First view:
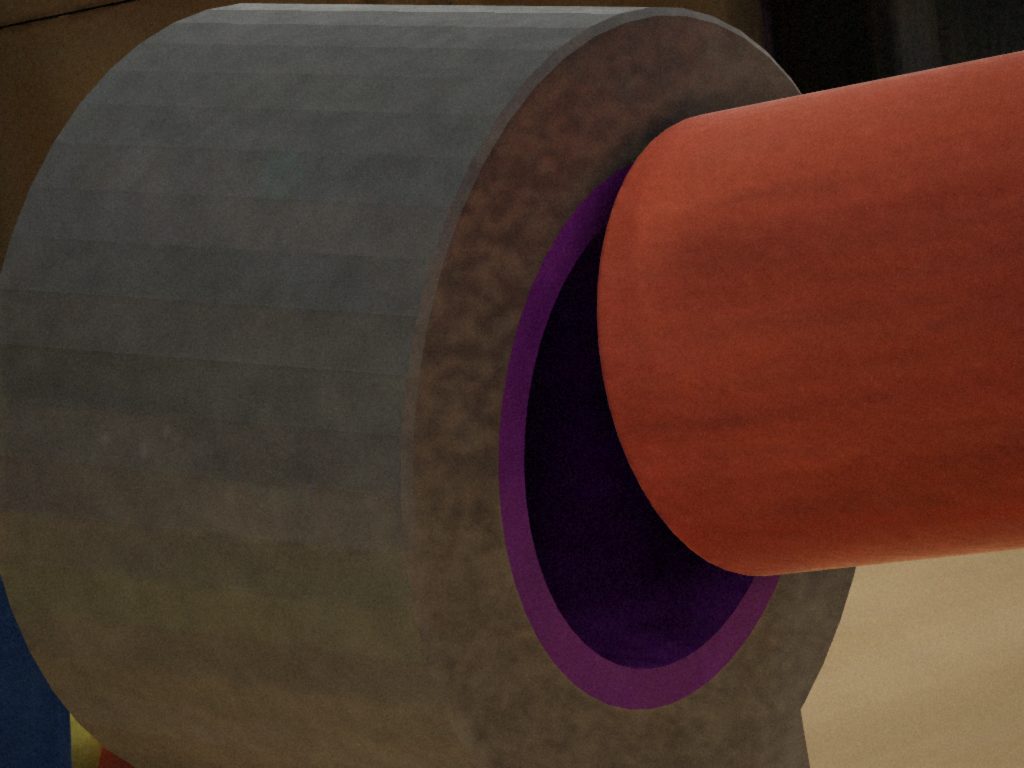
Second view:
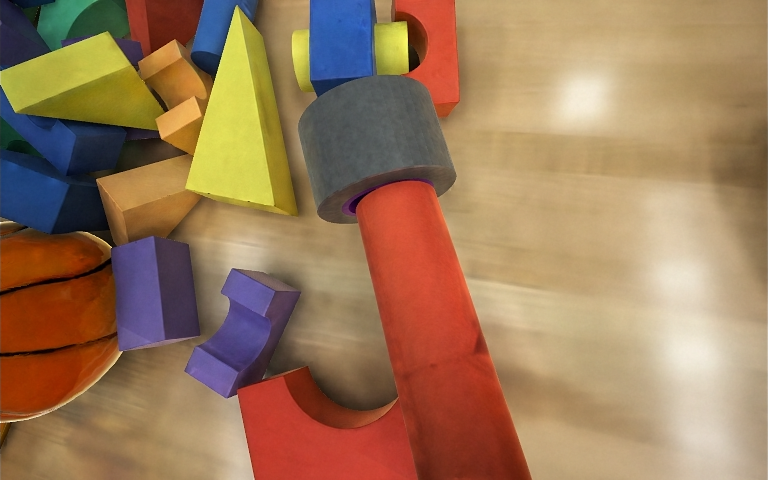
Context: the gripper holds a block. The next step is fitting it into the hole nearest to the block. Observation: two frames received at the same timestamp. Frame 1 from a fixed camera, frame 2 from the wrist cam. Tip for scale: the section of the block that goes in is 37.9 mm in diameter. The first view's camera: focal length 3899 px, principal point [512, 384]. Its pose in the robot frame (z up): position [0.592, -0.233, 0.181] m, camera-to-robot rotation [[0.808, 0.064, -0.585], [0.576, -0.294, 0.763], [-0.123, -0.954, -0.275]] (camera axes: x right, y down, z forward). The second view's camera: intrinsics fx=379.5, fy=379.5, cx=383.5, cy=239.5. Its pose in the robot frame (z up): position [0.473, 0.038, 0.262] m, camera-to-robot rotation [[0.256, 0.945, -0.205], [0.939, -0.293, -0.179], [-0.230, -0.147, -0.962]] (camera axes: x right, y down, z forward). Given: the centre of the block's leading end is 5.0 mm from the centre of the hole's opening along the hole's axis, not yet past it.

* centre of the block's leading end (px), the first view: [734, 345]
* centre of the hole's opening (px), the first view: [665, 431]
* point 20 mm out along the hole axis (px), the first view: [879, 450]
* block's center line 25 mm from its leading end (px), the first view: [1001, 304]
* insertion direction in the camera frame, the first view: [-0.81, -0.06, 0.59]
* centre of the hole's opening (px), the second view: [387, 199]
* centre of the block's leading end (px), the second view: [395, 203]
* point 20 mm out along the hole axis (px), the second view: [398, 238]
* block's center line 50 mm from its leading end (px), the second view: [424, 307]
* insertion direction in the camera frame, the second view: [-0.26, -0.94, 0.21]
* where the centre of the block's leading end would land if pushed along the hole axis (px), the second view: [392, 193]
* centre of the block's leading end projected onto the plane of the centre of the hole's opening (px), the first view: [682, 342]
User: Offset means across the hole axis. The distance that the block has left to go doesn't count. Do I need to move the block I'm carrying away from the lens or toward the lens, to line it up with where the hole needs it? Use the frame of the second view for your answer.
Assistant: I need to move it away from the lens.
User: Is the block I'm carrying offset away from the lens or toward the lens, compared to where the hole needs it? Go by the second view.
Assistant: It's offset toward the lens.
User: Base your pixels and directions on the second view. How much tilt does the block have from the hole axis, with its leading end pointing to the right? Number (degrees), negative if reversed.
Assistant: 0
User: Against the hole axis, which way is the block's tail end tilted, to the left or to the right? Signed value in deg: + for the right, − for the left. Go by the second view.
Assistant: 0
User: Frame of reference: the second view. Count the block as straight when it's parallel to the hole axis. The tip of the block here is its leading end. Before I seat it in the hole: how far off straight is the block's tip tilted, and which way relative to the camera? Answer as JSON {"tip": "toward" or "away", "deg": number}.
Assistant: {"tip": "away", "deg": 11}
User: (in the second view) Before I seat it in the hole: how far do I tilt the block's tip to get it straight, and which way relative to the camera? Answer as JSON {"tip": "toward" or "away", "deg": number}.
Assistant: {"tip": "toward", "deg": 11}
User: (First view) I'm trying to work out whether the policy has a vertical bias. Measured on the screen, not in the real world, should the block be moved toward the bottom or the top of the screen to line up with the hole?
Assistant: Bottom
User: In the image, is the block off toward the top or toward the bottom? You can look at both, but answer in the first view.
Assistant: Top
